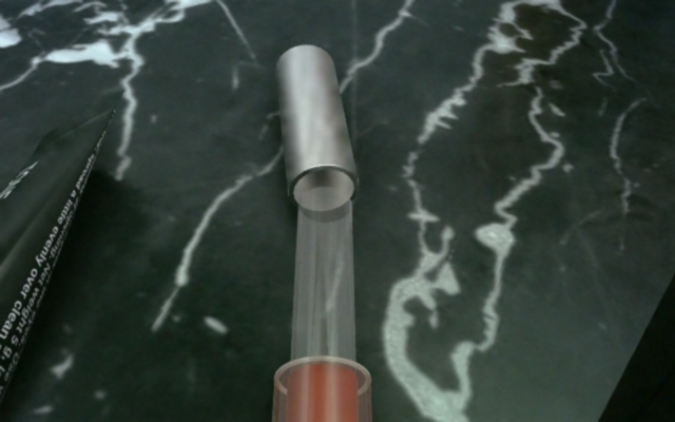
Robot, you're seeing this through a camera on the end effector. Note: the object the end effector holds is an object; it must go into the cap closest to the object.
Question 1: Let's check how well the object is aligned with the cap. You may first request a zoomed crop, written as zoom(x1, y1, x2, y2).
zoom(170, 100, 420, 350)
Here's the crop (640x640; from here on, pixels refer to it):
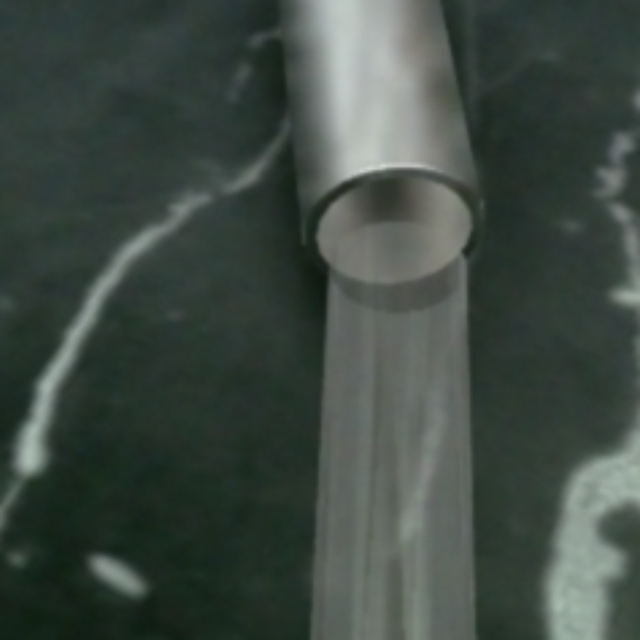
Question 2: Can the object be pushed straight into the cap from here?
Not yet. Swing the object's tail end 7° to the right, pivoting on its leading end. Move the object 2.1 mm toward the viewer. Then slide it straight in.
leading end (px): (397, 268)
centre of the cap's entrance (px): (394, 232)
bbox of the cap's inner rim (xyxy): [317, 177, 471, 282]
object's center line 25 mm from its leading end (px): (393, 548)
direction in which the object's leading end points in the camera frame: [0.00, -0.75, 0.66]
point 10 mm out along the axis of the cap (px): (410, 332)
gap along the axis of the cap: 1.8 mm
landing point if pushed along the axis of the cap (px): (395, 250)
